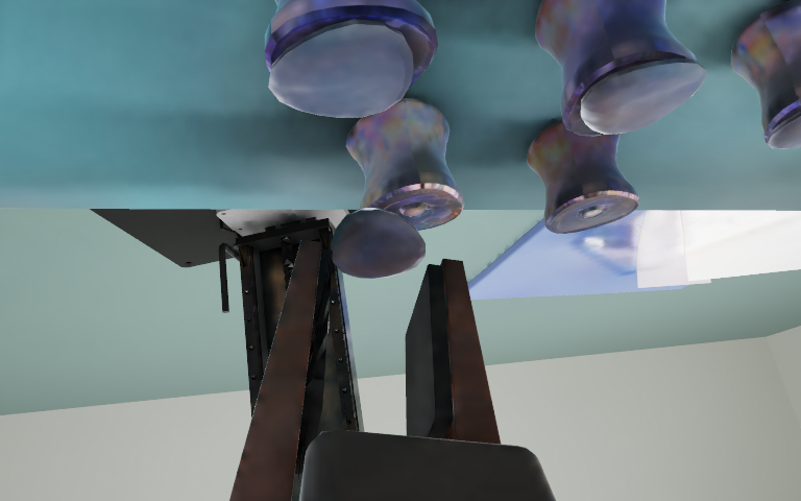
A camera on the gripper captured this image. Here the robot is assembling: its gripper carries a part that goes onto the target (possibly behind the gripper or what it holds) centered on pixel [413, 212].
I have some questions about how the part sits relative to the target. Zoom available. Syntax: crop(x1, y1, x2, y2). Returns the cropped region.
crop(210, 120, 540, 450)
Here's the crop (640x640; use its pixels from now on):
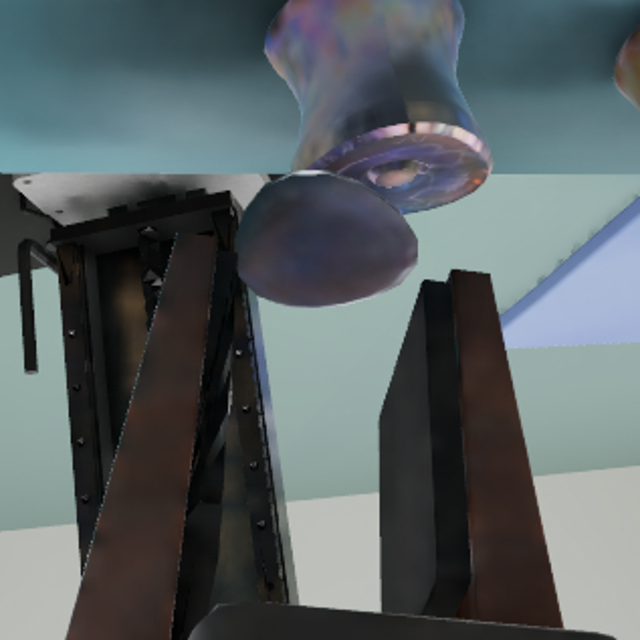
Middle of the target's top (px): [395, 180]
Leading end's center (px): [322, 240]
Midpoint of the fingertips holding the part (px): [316, 340]
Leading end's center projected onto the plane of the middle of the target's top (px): [314, 189]
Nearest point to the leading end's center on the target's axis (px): [404, 230]
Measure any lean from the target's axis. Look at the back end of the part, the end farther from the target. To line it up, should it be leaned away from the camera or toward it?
Away
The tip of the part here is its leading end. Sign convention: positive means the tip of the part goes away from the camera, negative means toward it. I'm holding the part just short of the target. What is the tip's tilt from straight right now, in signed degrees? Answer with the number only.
25.4
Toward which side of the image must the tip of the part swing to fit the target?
Left
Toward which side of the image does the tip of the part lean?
Right
